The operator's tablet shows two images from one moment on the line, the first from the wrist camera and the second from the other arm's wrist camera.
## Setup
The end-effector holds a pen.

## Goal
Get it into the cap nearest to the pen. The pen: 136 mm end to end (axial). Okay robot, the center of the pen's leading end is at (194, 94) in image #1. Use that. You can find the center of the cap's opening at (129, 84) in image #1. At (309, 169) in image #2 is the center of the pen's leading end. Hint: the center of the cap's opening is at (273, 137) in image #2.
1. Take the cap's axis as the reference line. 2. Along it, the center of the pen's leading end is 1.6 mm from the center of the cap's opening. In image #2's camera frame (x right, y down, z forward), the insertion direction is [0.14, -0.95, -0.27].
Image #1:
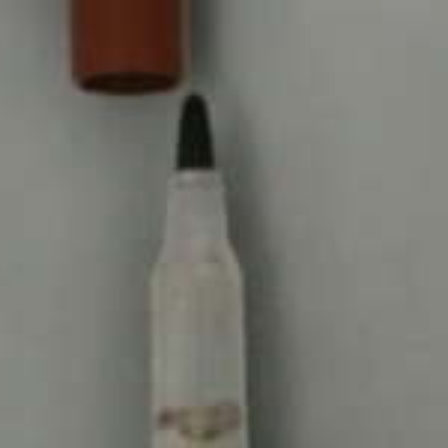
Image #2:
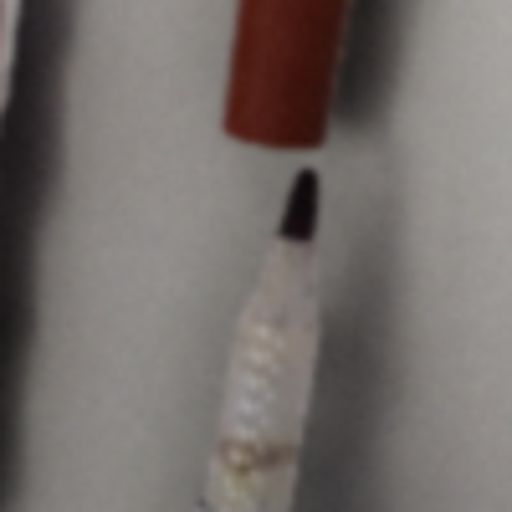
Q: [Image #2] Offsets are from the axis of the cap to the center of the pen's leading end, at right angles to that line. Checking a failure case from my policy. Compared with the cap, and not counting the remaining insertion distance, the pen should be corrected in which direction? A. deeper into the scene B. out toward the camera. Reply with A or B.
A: A
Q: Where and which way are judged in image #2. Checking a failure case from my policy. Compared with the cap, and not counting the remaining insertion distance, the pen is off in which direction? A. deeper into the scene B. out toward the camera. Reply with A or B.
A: B
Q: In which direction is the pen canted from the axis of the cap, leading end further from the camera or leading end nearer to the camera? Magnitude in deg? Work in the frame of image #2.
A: Further, 4°
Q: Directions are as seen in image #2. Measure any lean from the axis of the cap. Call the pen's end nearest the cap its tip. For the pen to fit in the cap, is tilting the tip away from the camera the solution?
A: No
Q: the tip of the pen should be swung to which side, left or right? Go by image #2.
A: left
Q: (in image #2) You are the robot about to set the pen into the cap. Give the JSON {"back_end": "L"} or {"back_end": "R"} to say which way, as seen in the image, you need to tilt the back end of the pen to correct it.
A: {"back_end": "R"}
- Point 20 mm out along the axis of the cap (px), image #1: (134, 304)
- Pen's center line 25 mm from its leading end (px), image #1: (198, 371)
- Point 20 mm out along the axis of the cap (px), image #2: (247, 322)
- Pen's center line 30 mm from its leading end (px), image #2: (256, 450)
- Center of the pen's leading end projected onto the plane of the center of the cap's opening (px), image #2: (311, 154)
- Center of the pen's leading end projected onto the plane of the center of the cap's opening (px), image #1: (193, 76)
